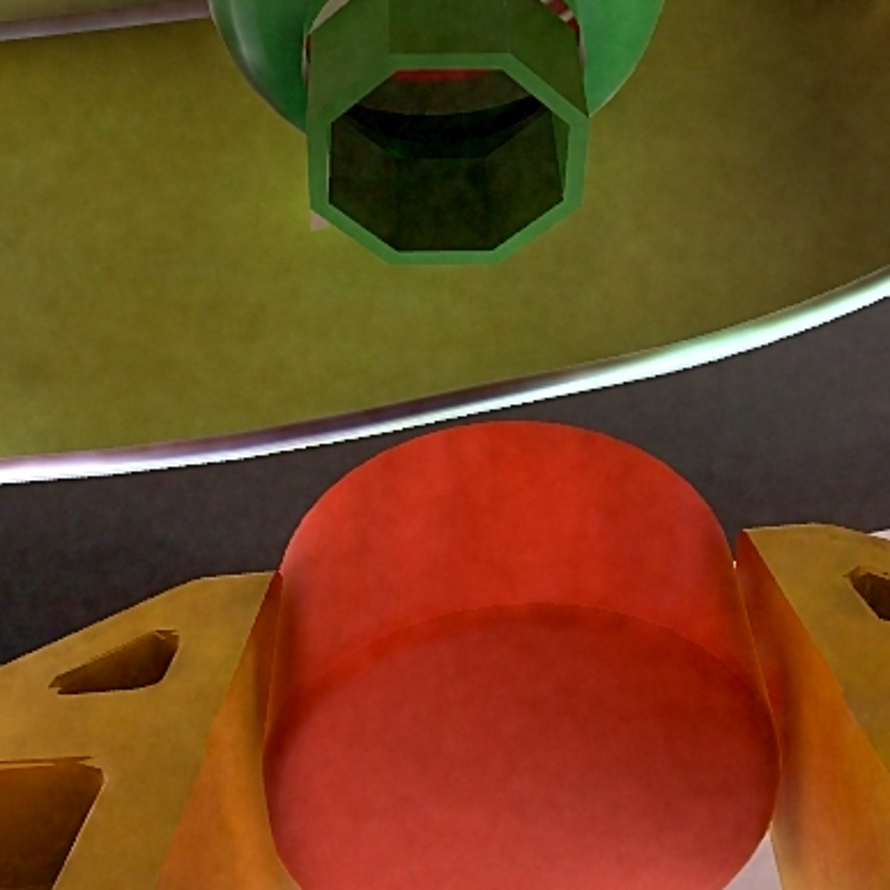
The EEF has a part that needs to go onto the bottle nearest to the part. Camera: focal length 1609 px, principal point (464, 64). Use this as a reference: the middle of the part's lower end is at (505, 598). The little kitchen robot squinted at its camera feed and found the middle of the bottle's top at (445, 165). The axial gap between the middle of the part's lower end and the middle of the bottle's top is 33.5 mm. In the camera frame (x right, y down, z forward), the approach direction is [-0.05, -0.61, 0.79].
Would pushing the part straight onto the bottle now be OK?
No. Swing the part's rear end 11° away from the camera, pivoting on its leading end. Shift the part 2.0 mm left and 5.1 mm towards the camera. Then push it straight on.
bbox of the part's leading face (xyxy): [277, 416, 732, 758]
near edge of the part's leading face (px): (494, 415)
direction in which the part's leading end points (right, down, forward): [-0.04, -0.44, 0.90]
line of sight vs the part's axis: 45°
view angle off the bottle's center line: 41°
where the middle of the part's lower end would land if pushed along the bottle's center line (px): (475, 214)
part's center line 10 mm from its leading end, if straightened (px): (518, 757)
